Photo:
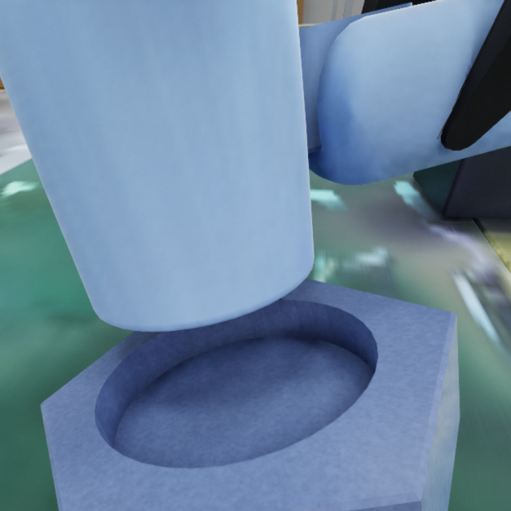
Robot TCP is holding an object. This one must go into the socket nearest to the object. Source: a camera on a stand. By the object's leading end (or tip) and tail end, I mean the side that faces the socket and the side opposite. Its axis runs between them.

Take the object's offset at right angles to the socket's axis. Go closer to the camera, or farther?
Closer.
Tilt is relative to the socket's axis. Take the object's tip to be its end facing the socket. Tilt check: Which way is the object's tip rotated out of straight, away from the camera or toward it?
The tip is rotated 3° away from the camera.
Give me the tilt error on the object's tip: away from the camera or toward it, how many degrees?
Away from the camera, 3°
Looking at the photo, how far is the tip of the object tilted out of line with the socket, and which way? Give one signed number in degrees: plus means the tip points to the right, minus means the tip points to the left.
-4°
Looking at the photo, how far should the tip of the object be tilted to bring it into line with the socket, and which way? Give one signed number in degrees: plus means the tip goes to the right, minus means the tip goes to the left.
4°
